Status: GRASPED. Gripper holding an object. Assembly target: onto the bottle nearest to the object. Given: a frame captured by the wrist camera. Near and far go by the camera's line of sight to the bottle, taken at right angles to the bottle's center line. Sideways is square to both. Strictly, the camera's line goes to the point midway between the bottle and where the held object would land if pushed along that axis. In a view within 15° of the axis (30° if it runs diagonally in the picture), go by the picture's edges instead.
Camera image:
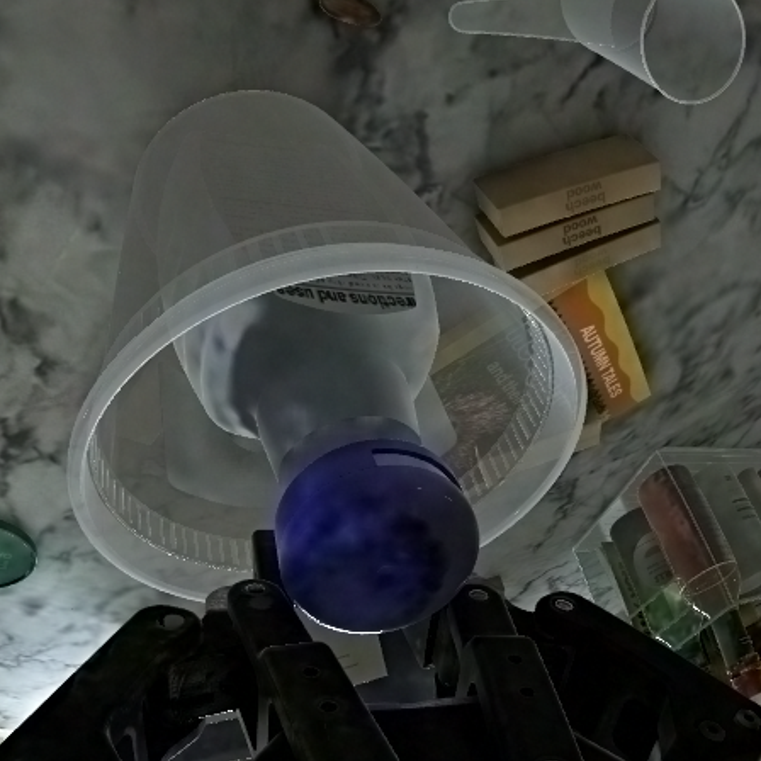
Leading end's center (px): (370, 521)
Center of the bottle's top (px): (351, 467)
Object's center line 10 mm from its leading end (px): (380, 552)
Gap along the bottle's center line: 8.0 mm

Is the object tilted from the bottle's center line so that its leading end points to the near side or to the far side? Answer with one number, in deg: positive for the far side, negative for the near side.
+19

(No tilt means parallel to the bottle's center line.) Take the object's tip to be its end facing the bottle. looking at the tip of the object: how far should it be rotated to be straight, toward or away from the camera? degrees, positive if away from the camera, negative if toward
-19°

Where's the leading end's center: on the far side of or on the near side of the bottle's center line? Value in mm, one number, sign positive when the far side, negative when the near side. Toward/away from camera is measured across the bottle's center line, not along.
+9.0

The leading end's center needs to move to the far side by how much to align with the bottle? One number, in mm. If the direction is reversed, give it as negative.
-9.0
